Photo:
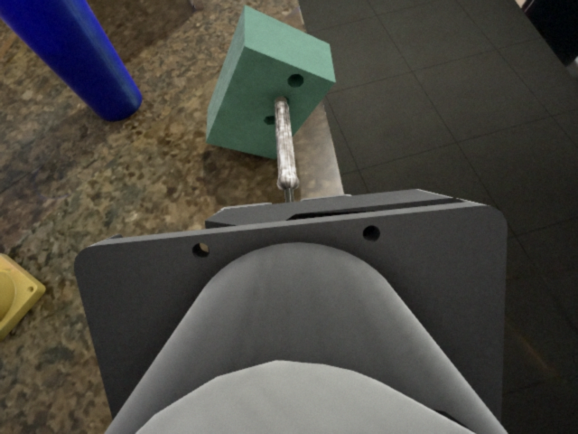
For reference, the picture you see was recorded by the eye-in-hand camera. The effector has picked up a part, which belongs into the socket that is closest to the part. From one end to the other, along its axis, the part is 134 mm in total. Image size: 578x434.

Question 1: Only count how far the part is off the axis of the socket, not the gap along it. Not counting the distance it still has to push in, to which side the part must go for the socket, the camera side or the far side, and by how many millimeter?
To the far side, 7 mm.
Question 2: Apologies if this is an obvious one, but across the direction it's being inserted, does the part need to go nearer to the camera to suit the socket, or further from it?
further
